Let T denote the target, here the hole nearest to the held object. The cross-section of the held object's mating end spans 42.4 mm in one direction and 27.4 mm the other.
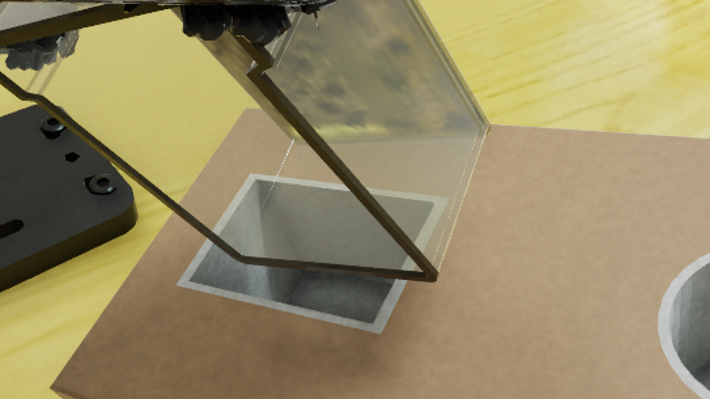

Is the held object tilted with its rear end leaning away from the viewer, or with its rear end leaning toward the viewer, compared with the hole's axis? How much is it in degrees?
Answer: 1° toward
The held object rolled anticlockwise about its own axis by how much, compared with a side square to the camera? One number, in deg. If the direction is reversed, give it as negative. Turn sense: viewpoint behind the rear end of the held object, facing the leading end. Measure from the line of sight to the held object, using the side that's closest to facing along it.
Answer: 36
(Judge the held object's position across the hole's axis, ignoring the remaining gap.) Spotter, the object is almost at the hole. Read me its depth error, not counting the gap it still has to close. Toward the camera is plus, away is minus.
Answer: +11.6 mm
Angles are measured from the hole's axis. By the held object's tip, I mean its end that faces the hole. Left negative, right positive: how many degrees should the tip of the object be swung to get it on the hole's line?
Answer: -13°
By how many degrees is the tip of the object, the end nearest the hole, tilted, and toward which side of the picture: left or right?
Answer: 13° to the right
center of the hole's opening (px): (307,243)
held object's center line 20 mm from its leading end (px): (295,130)
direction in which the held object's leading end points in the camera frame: [0.51, 0.46, 0.73]
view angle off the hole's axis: 46°
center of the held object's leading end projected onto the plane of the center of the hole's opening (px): (383,253)
